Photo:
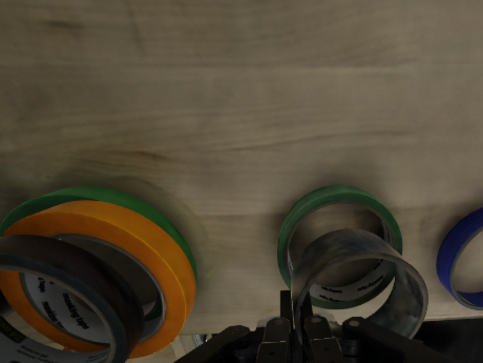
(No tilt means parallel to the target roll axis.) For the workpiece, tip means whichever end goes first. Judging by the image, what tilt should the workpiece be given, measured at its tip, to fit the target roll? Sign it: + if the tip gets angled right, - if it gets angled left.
4°
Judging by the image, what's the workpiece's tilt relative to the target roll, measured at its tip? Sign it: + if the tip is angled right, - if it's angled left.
-4°
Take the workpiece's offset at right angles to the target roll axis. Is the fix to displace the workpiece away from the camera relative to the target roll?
No
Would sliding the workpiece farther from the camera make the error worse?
Yes
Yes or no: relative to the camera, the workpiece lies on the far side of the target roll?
Yes
